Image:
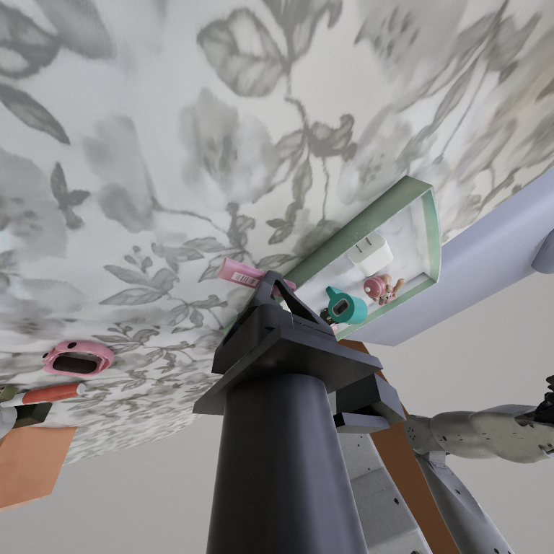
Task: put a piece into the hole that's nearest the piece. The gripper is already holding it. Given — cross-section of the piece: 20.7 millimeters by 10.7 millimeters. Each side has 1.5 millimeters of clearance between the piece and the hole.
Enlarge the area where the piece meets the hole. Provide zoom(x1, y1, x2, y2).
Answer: zoom(200, 190, 370, 360)
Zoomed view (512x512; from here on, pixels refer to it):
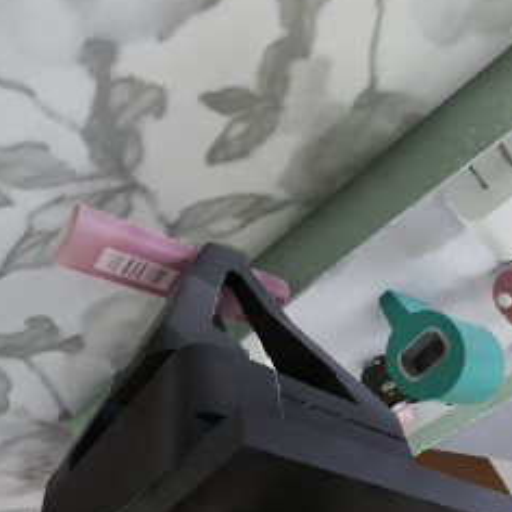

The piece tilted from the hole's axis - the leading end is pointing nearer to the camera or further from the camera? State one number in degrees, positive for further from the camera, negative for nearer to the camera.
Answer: -5

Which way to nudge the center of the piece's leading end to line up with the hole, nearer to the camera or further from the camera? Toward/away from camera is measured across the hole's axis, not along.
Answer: nearer

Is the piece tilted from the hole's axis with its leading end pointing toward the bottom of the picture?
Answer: yes

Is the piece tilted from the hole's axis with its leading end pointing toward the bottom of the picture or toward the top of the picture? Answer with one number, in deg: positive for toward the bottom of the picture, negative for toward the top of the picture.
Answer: 5

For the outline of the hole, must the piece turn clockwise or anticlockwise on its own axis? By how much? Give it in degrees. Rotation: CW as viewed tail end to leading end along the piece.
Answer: 2° anticlockwise

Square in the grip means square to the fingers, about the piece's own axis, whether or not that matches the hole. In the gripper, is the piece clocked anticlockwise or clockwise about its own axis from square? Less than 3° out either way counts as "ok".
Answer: ok
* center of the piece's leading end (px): (274, 305)
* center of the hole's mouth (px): (422, 354)
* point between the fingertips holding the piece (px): (208, 274)
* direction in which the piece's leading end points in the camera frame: [0.81, 0.31, 0.49]
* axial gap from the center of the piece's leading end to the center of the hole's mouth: 91.0 mm
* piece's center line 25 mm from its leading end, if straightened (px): (220, 292)
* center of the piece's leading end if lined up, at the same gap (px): (276, 322)
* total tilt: 6°
